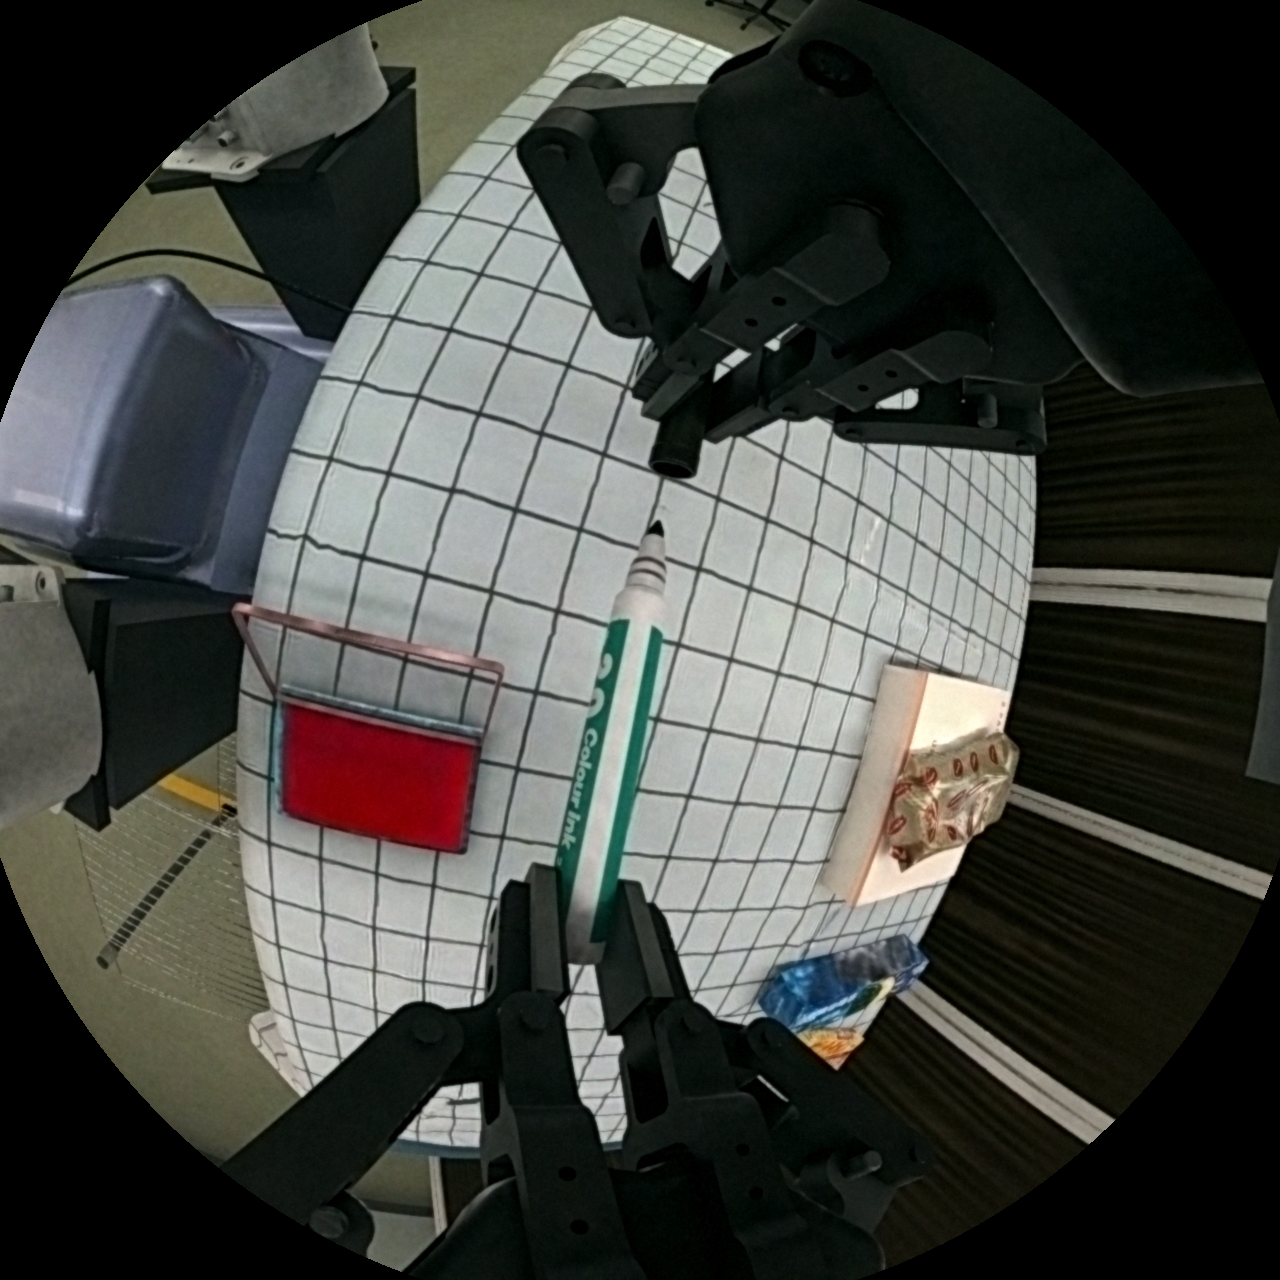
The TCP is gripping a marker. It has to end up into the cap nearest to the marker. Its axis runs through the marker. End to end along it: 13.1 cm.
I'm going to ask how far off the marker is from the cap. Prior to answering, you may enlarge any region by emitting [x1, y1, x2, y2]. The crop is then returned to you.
[610, 450, 800, 640]
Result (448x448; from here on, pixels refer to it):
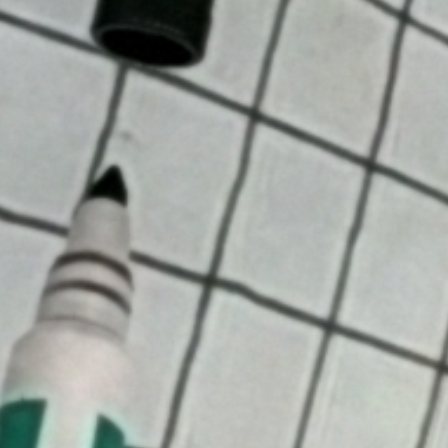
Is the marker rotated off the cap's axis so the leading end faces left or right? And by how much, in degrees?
1° left
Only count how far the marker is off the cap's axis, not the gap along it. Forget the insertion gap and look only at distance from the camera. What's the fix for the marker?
Move it toward the camera.
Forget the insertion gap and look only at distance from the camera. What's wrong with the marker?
Too far from the camera.
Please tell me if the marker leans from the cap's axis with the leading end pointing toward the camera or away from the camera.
away
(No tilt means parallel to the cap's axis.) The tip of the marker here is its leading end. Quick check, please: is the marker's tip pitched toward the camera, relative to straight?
No
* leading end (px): (114, 167)
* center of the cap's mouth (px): (145, 48)
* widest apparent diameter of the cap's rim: 95 px
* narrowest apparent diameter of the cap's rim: 32 px
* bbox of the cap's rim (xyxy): [99, 28, 192, 66]
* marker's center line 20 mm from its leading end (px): (89, 286)
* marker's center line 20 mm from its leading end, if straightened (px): (82, 306)
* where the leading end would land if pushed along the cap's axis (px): (139, 64)
